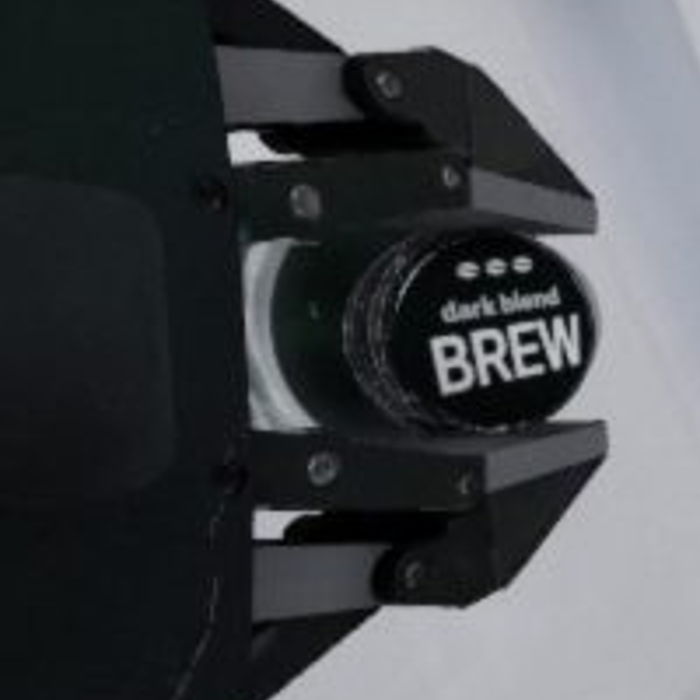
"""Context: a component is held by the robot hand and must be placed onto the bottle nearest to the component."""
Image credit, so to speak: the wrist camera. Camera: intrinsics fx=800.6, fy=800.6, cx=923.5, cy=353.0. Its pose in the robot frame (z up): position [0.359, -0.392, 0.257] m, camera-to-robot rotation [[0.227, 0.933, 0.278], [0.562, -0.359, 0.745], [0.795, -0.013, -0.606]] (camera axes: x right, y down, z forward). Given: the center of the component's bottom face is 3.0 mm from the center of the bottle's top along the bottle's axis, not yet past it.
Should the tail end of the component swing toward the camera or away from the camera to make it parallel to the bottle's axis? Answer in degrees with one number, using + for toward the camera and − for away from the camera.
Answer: 1

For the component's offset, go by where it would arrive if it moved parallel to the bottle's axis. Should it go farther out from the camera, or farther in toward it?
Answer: Farther out from the camera, 15.0 mm.

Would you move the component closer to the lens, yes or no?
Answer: No

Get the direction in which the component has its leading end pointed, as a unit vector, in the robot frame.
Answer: [-0.02, -0.02, -1.00]

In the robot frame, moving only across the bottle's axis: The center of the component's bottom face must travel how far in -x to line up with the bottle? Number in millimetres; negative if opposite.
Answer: -2.7

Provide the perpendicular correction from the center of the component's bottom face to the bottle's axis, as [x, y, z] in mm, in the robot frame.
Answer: [2.7, 14.8, 0.0]

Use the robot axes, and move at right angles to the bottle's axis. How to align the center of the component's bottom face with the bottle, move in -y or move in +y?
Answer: +y
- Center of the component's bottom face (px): (456, 332)
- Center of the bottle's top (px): (526, 321)
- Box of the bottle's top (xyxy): [440, 239, 600, 400]
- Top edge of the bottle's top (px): (517, 239)
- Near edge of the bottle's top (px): (438, 327)
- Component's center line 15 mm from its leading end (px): (496, 330)
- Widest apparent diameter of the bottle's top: 166 px
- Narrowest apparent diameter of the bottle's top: 159 px
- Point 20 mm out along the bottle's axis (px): (578, 317)
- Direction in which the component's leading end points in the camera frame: [-0.81, 0.00, 0.59]
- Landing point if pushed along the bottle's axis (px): (450, 333)
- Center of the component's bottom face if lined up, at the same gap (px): (533, 320)
